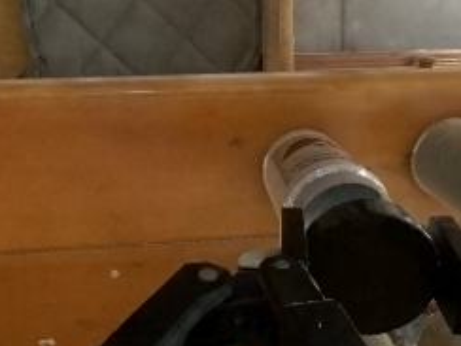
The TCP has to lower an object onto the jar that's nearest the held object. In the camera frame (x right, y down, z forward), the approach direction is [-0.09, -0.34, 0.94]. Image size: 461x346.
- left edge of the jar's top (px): [292, 233]
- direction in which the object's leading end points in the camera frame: [0.05, -0.40, 0.91]
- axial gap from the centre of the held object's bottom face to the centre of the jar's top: 18.7 mm

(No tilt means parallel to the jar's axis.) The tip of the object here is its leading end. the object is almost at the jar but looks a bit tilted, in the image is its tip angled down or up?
its tip is angled up.

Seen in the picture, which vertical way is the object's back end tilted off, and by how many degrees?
Down, 3.9°
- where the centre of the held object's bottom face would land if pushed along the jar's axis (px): [347, 237]
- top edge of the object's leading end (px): [369, 197]
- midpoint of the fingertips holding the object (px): [361, 236]
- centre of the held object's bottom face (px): [363, 259]
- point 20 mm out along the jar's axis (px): [363, 255]

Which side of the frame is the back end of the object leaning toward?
Left
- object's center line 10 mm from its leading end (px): [367, 274]
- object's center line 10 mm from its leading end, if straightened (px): [372, 272]
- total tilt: 9.2°
